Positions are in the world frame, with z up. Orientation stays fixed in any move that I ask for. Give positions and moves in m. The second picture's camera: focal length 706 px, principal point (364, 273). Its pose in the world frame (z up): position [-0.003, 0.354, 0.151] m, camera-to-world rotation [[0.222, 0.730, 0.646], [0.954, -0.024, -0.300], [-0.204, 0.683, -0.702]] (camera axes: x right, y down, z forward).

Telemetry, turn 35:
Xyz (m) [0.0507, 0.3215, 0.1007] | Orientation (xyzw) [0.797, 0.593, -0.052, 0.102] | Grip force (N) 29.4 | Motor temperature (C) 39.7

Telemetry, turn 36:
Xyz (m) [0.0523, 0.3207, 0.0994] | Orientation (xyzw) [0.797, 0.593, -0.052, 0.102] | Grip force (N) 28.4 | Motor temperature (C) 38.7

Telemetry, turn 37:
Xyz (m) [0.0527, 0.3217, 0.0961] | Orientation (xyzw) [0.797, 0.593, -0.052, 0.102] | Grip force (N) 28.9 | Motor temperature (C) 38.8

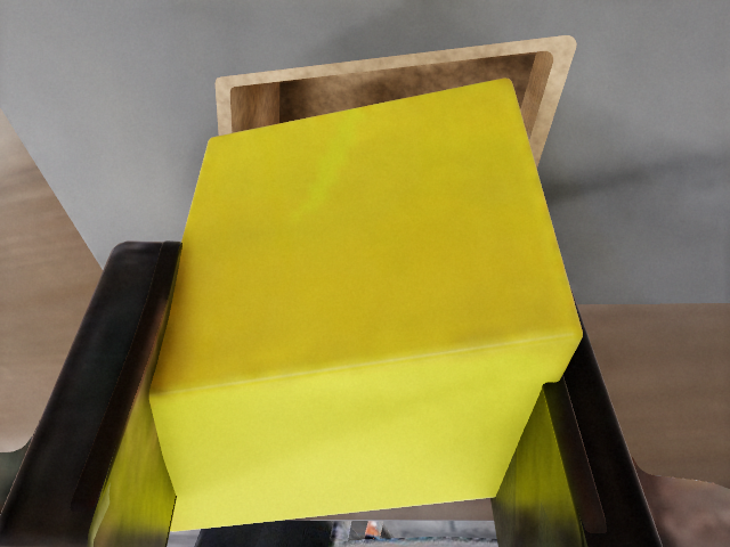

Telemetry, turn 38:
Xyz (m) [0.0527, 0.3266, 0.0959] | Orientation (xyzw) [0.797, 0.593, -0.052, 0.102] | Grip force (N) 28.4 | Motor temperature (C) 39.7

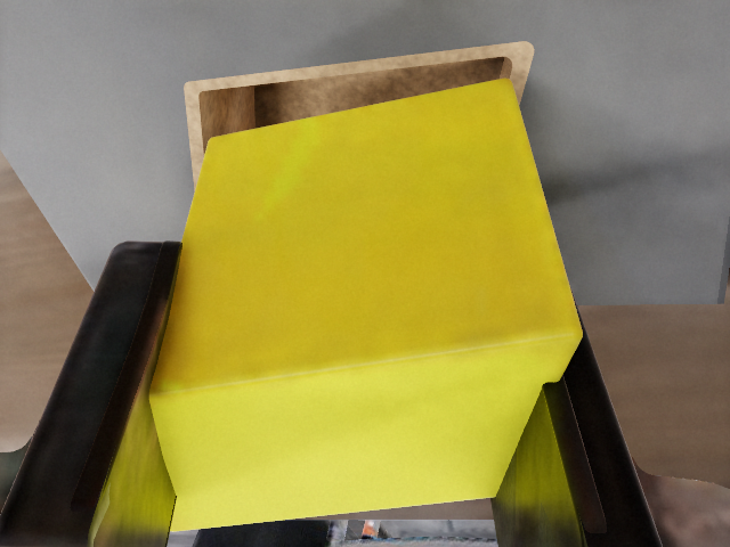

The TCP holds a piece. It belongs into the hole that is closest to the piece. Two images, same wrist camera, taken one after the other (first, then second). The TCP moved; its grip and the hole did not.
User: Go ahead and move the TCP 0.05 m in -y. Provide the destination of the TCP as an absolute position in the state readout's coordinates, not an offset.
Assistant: [0.0527, 0.2766, 0.0959]
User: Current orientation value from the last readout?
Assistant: [0.797, 0.593, -0.052, 0.102]
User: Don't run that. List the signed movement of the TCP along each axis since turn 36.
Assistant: [0.0004, 0.0059, -0.0035]
